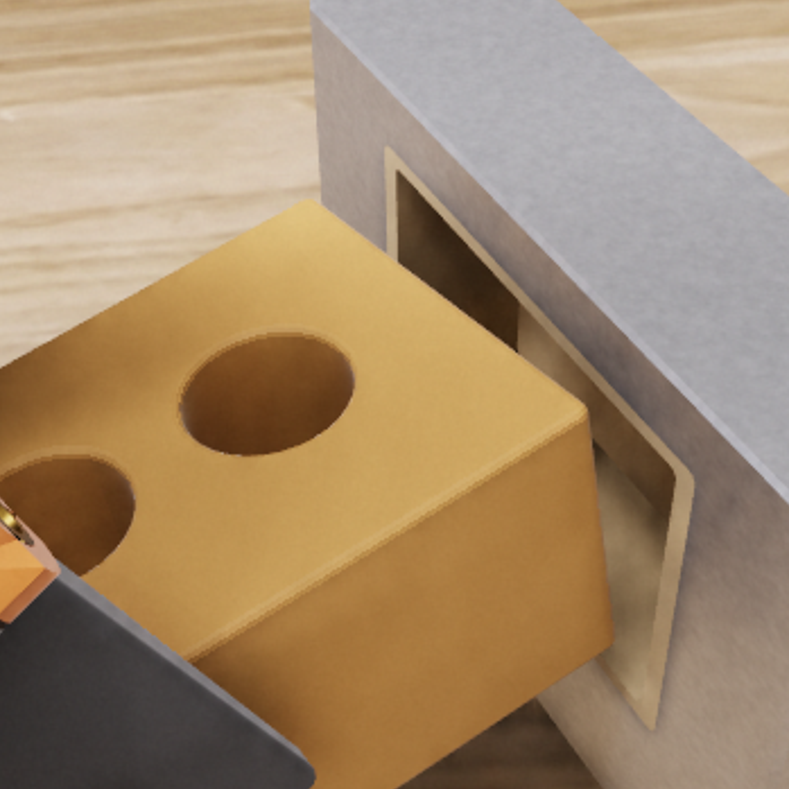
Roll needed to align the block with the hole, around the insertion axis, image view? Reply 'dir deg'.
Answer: cw 7
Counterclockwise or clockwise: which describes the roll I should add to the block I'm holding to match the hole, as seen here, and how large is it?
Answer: Clockwise, 7°.
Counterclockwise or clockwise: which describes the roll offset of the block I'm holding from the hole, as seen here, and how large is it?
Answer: Counterclockwise, 7°.
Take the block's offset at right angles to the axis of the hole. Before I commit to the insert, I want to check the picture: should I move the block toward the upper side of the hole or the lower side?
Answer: Move it toward the lower side in the picture.
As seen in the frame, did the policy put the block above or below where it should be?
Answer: Above
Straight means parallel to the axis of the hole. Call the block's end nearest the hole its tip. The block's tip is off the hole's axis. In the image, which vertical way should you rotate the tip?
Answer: Down
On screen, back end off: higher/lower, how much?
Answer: Lower, 8°
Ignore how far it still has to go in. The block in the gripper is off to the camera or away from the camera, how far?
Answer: To the camera, 2 mm.
